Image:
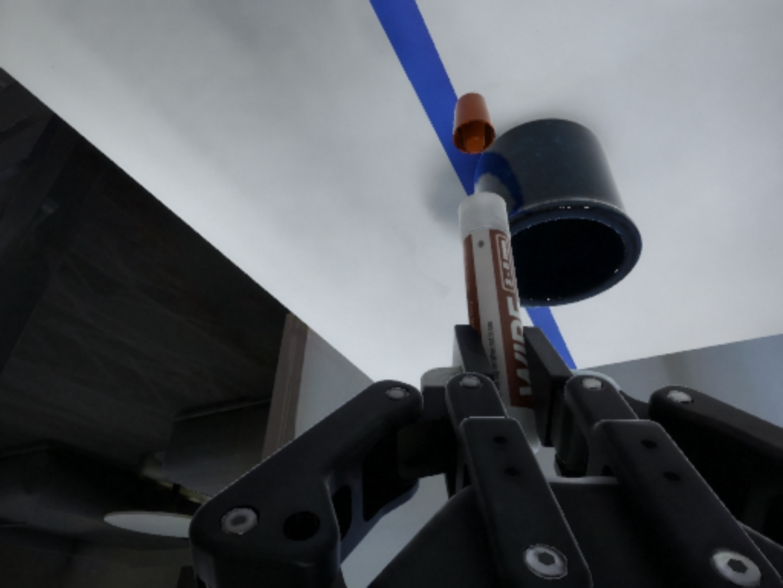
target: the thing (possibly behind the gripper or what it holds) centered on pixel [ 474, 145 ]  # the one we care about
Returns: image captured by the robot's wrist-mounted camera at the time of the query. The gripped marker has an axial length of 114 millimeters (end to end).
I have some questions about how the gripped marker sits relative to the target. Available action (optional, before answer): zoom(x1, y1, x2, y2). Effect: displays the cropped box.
zoom(360, 80, 600, 320)
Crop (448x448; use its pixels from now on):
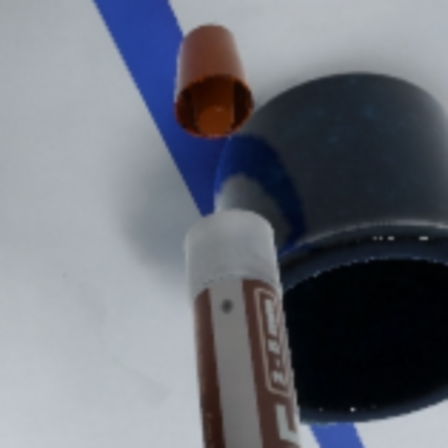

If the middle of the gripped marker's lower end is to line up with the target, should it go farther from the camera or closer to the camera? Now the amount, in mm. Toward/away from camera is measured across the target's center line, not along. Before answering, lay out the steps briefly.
Leading end at (228, 238), target at (215, 122)
Gap along the axis ≈ 43.0 mm
Pushed straight on, it lands at (214, 105)
Its miss has a component of 16.7 px closer to the camera
Scale that way ≈ 3.48 px/mm
Offset = 16.7 / 3.48 = 4.8 mm
Answer: 4.8 mm farther

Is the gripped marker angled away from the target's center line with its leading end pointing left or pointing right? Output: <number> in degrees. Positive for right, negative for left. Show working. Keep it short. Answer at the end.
Leading end at (228, 238)
30 mm back along its center line: (242, 360)
If it were straight, that would be at (239, 353)
The difference has a component of 2.2 px right
At about 5.42 px/mm, that's 2.2 / 5.42 = 0.4 mm
Its back end leans asin(0.4 / 30) = 1° that way, so its leading end points left
Answer: -1

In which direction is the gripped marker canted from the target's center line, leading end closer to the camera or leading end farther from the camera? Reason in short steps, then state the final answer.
Leading end at (228, 238)
30 mm back along its center line: (242, 360)
If it were straight, that would be at (239, 353)
The difference has a component of 7.7 px farther from the camera
At about 3.23 px/mm, that's 7.7 / 3.23 = 2.4 mm
Its back end leans asin(2.4 / 30) = 5° that way, so its leading end points closer to the camera
Answer: closer

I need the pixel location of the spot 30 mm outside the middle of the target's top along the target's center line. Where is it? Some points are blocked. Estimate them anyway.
(223, 211)

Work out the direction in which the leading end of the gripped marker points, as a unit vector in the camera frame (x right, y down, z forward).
[0.00, -0.86, 0.51]

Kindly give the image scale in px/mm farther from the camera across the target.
3.4

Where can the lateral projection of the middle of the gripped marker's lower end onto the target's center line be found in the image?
(228, 254)
